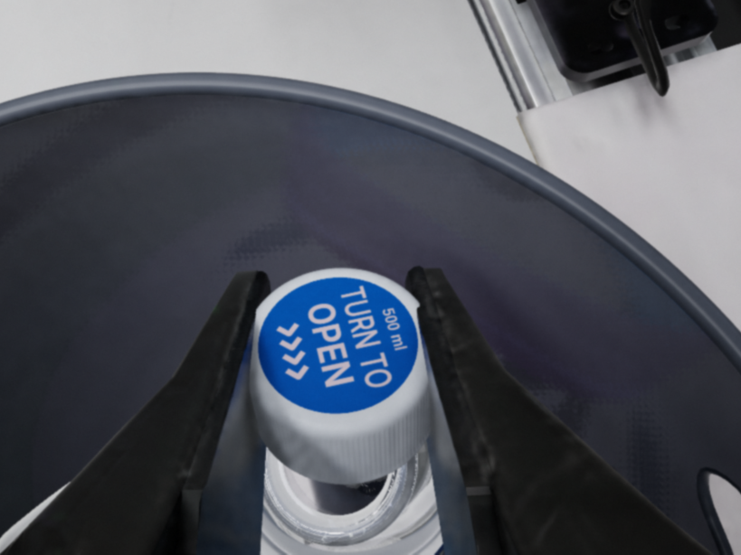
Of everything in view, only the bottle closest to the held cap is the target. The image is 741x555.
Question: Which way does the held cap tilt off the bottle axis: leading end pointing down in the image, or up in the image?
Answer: Down

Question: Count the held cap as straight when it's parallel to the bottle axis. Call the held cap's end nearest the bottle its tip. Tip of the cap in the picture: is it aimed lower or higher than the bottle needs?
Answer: lower
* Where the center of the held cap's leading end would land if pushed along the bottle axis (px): (346,397)
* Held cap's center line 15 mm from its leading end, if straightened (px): (339,390)
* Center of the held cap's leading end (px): (343,395)

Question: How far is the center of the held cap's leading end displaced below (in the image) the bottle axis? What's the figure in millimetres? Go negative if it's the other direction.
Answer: -11

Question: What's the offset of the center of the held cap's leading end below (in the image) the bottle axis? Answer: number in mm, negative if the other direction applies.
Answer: -11

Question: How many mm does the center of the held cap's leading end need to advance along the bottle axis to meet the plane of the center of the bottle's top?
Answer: Unclear from nearly end-on: about 0 to 14 mm. A side view would help.
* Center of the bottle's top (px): (330,462)
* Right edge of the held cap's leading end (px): (437,393)
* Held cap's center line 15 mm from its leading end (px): (337,346)

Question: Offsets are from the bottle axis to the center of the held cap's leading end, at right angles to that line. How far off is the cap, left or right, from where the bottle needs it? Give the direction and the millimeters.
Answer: 3 mm right

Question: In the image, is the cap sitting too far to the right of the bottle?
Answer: Yes
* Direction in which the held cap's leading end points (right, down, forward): [0.12, 0.67, 0.73]
